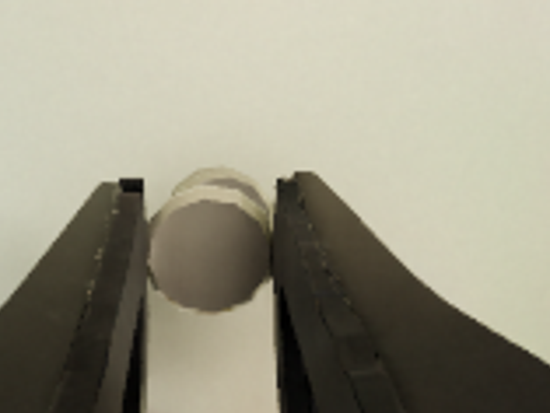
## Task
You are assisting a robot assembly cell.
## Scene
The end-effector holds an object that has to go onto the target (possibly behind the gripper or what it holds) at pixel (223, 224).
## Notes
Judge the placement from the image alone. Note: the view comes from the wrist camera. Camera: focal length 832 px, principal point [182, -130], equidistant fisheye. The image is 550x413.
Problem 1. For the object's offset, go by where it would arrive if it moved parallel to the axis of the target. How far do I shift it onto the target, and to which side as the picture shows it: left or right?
3.9 mm to the right
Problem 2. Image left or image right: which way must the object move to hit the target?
Image right
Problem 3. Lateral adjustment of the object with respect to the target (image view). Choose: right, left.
Right
